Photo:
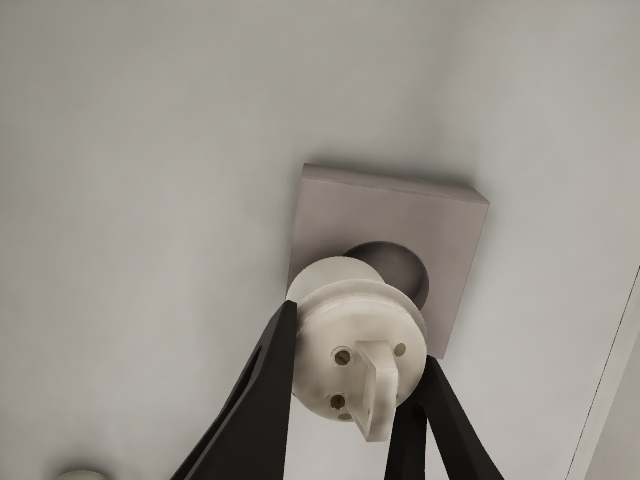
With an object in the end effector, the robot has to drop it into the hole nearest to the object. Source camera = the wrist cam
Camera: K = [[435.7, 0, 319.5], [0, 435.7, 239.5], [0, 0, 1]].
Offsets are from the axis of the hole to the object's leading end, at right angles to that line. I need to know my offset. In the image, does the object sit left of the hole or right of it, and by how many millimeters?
Left of it, 17 mm
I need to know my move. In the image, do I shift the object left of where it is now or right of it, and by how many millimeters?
Right of it, 17 mm
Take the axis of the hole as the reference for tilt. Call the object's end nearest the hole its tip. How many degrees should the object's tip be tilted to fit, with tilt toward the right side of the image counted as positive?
9°
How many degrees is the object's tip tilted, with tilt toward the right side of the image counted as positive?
-9°
